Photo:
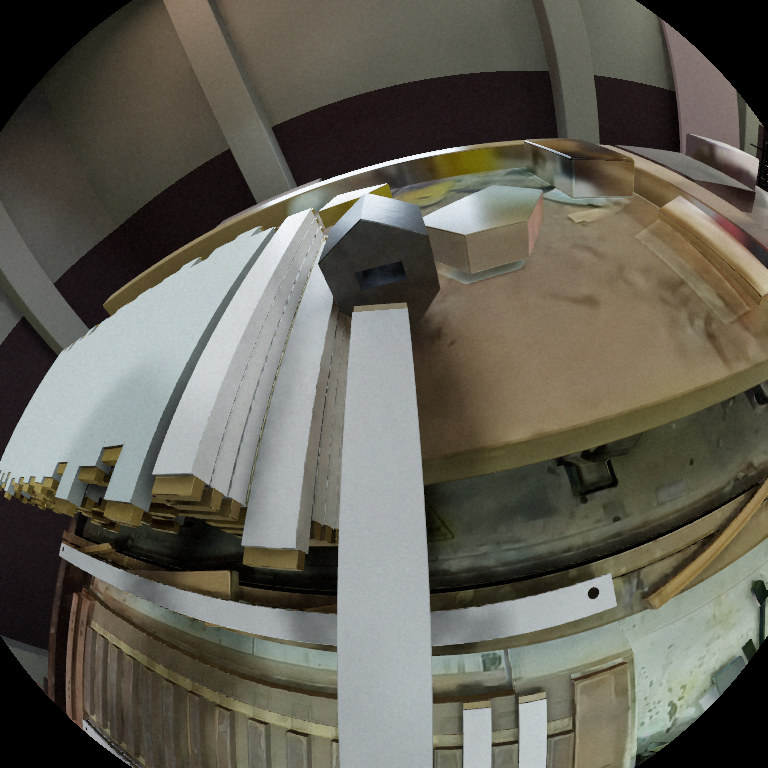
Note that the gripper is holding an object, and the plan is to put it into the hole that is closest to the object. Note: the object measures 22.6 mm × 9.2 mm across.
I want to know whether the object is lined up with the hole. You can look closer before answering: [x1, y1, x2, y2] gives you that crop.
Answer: [250, 220, 540, 510]
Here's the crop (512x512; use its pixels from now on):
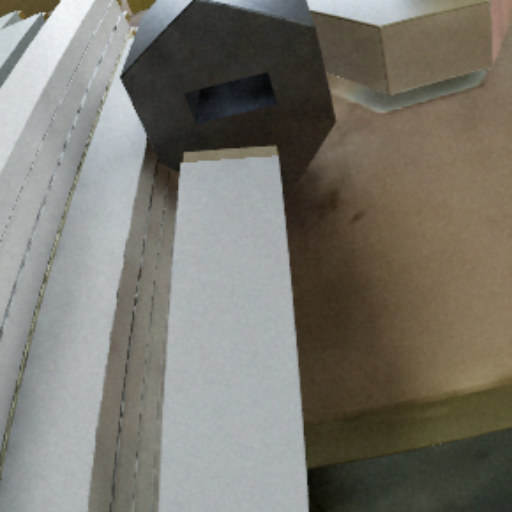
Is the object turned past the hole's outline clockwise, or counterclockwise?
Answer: clockwise
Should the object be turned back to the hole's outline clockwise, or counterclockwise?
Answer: counterclockwise
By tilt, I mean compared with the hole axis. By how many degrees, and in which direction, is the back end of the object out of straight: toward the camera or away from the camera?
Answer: 4.0°, away from the camera
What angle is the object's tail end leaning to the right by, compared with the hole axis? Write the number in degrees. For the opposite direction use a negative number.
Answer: 0.5
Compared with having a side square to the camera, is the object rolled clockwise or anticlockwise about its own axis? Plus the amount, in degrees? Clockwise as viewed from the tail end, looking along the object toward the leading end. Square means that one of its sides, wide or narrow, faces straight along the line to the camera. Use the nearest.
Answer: 4.6° anticlockwise
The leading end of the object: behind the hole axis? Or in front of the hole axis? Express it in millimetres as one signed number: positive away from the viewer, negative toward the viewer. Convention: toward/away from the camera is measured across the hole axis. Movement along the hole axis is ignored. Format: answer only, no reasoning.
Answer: 0.2
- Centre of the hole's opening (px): [230, 98]
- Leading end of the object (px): [230, 155]
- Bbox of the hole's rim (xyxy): [183, 72, 277, 124]
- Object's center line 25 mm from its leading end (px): [231, 231]
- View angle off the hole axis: 29.8°
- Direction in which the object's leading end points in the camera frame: [-0.01, -0.80, 0.60]
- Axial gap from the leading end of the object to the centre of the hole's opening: 27.6 mm
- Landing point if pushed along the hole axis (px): [231, 99]
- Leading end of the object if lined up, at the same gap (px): [230, 154]
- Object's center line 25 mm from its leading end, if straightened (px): [230, 225]
